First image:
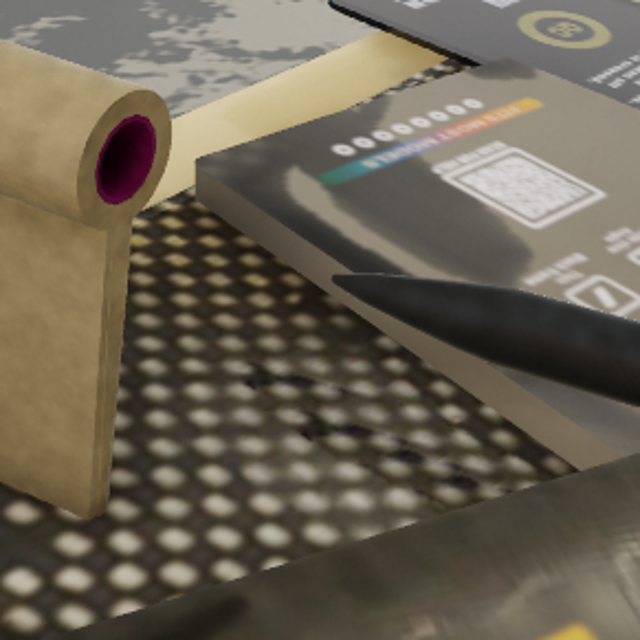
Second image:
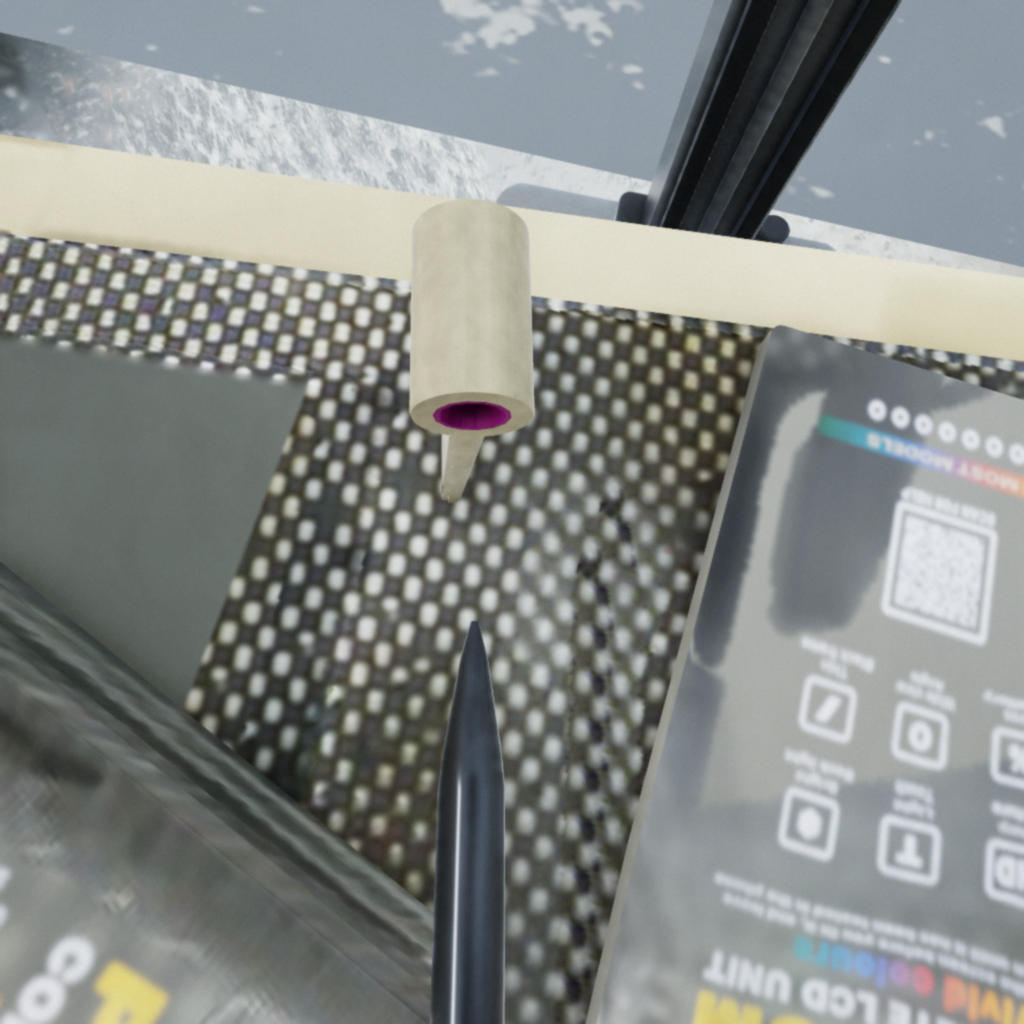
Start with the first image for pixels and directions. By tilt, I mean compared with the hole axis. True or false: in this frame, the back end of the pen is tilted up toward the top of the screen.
True

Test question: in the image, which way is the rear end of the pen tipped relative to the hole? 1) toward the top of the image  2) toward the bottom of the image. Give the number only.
1

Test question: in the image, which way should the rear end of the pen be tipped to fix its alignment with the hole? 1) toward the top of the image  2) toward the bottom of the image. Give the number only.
2

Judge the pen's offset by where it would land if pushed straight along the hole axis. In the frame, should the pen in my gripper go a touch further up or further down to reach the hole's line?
up

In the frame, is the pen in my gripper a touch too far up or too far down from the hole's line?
down

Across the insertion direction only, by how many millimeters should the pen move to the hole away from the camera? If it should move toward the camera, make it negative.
-3.7 mm

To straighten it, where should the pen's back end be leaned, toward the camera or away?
It should be leaned away from the camera.

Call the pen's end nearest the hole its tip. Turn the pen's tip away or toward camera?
toward

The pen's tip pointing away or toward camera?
away
